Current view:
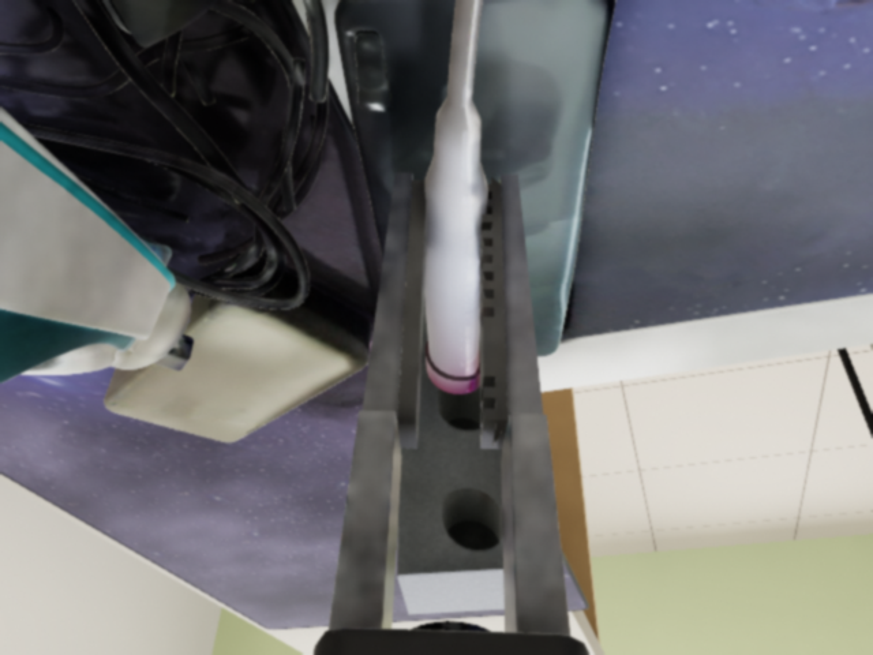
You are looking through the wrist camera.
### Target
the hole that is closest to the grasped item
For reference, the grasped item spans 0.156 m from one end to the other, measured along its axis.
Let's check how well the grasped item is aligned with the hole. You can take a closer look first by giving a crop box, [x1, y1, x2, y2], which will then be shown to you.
[280, 210, 580, 510]
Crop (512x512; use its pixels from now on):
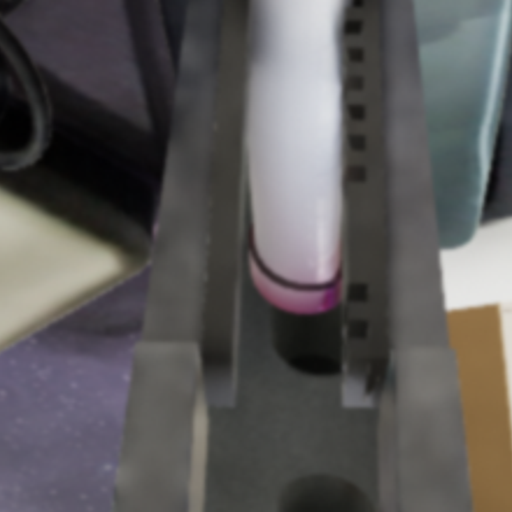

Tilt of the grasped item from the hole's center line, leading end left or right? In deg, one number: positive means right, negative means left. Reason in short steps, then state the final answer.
Leading end at [297, 274]
50 mm back along its center line: [305, 37]
If it were straight, that would be at [280, 42]
The difference has a component of 25.8 px right
At about 8.11 px/mm, that's 25.8 / 8.11 = 3.2 mm
Its tail end leans asin(3.2 / 50) = 4° that way, so its leading end points left
Final answer: -4
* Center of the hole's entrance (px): [314, 332]
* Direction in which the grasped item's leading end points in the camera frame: [0.00, 0.63, 0.77]
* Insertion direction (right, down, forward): [0.06, 0.62, 0.78]
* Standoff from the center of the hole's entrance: 19.3 mm
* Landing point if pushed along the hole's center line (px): [302, 340]
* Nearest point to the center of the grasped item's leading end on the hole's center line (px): [311, 266]
